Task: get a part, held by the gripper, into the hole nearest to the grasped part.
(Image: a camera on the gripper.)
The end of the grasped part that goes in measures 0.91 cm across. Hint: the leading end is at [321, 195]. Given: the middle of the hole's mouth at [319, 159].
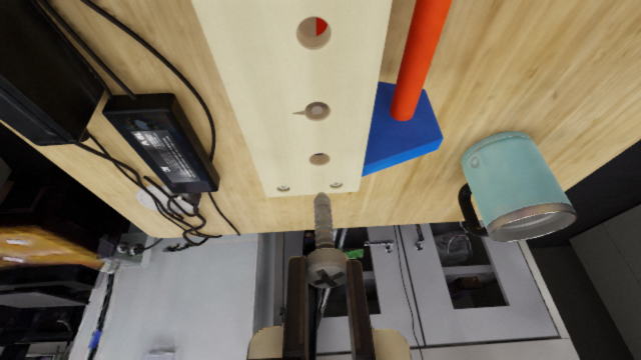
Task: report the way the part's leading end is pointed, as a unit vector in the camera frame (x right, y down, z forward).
[-0.05, -0.65, 0.76]

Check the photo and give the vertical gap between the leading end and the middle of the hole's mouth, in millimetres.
27.9 mm

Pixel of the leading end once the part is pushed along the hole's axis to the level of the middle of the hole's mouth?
[318, 155]

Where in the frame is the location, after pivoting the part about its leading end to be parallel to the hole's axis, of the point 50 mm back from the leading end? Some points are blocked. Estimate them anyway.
[328, 291]

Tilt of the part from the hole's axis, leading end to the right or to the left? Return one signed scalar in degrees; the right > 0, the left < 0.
0

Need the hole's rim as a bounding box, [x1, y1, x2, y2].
[309, 153, 329, 165]

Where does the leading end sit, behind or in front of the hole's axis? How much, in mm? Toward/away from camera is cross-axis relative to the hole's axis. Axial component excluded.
in front, 4.5 mm

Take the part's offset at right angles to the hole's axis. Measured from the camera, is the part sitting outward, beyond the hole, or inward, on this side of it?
Inward

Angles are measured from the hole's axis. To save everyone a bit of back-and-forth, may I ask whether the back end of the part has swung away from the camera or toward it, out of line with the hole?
Toward

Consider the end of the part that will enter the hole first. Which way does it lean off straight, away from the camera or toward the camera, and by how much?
Away from the camera, 17°

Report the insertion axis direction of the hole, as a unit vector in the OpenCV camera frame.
[-0.06, -0.84, 0.53]

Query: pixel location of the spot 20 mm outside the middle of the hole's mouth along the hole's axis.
[321, 187]

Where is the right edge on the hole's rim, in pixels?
[329, 159]
